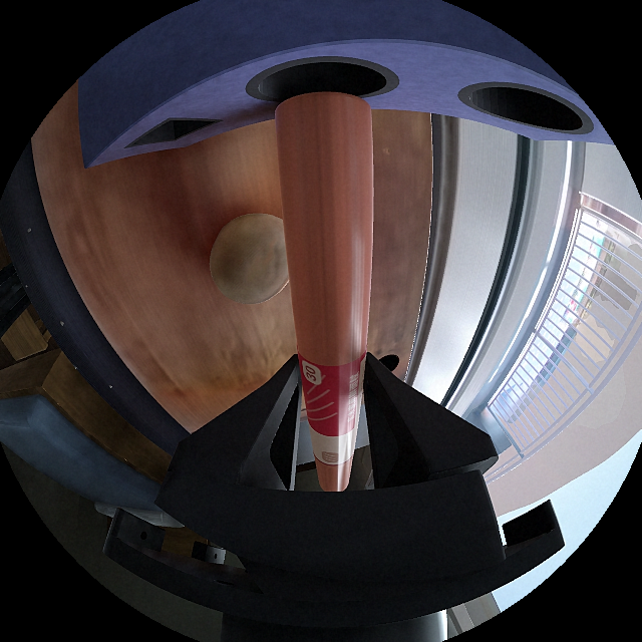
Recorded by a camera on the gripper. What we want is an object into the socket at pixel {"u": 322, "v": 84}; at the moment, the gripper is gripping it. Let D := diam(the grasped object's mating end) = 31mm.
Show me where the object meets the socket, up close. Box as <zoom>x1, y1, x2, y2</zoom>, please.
<zoom>100, 0, 480, 380</zoom>
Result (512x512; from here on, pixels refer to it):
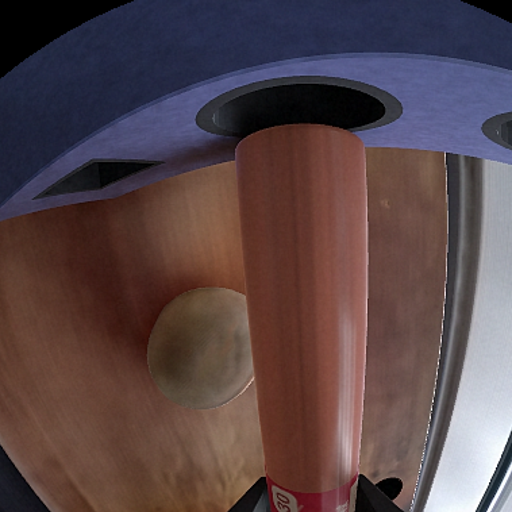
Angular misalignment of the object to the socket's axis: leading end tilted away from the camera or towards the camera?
away
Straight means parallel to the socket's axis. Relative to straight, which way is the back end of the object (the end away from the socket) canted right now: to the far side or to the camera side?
Camera side
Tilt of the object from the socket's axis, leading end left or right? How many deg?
0.9° right
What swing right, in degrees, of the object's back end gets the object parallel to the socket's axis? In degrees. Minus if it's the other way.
0.9
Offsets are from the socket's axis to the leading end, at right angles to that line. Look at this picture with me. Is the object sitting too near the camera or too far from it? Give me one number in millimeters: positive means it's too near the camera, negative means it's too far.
-19 mm
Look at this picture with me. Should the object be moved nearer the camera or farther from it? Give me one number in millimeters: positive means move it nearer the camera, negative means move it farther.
+19 mm
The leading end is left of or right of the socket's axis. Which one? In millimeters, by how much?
0 mm
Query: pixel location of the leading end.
[299, 143]
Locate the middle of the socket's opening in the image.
[299, 114]
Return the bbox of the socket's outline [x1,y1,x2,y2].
[212, 83, 385, 134]
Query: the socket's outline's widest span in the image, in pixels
173
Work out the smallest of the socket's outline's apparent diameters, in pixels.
50
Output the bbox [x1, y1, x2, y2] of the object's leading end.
[235, 121, 363, 158]
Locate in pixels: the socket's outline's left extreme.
[215, 124]
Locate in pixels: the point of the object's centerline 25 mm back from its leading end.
[304, 234]
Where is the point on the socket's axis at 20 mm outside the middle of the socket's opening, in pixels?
[305, 205]
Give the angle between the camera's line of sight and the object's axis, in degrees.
70.9
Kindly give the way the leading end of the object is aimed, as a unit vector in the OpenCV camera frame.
[-0.05, -0.84, -0.54]
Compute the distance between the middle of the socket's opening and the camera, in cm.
7.0 cm
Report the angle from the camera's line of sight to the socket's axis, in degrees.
70.7
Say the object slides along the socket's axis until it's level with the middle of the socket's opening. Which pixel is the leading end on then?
[299, 137]
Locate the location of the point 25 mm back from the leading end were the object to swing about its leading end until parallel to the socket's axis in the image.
[305, 234]
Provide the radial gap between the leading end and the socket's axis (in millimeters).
19
